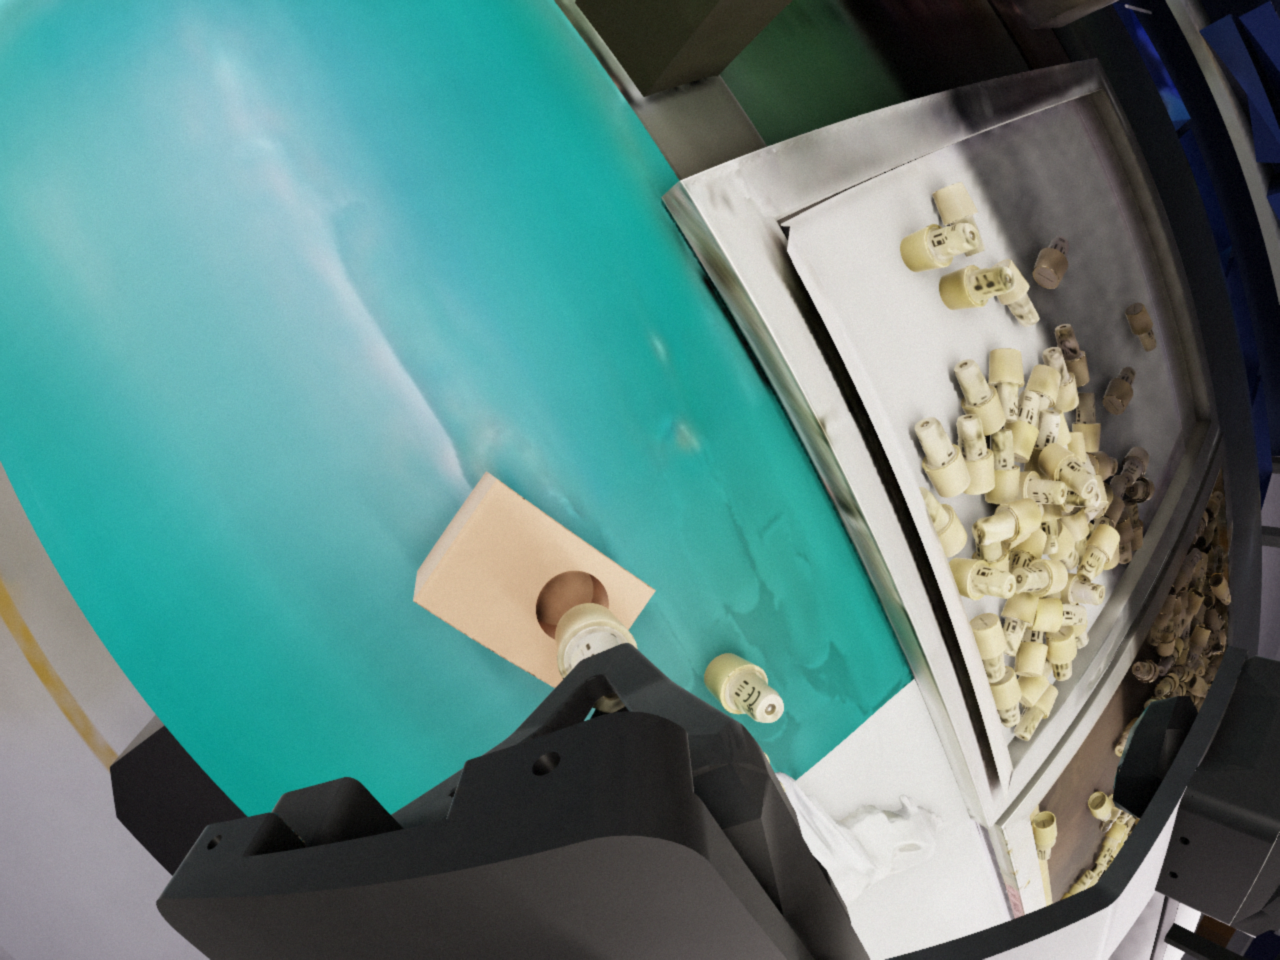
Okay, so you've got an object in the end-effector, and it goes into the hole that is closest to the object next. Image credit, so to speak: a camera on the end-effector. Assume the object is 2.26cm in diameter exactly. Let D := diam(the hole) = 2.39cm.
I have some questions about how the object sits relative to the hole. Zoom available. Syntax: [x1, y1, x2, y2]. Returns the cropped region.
[450, 500, 660, 710]
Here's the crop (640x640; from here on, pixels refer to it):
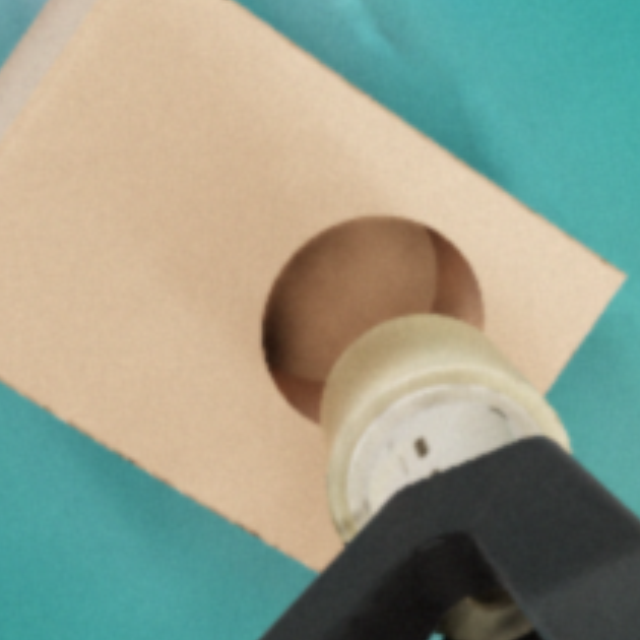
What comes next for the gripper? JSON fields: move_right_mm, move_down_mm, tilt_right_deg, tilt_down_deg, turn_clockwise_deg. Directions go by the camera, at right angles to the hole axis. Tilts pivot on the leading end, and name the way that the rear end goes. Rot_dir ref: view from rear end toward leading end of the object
{"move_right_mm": -2.0, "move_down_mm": -5.7, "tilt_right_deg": 6, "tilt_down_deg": -2, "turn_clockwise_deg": 0}
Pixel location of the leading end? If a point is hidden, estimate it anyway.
[419, 408]
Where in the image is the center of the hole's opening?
[374, 327]
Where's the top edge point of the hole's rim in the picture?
[372, 215]
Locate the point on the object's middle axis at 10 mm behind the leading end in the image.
[434, 444]
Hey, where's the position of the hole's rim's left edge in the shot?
[260, 335]
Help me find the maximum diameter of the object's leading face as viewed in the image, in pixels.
201
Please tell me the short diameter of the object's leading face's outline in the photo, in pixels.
183
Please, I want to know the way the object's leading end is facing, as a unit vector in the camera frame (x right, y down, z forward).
[-0.23, -0.11, 0.97]
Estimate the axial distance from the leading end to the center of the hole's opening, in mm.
10
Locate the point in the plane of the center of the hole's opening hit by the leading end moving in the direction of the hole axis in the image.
[394, 377]
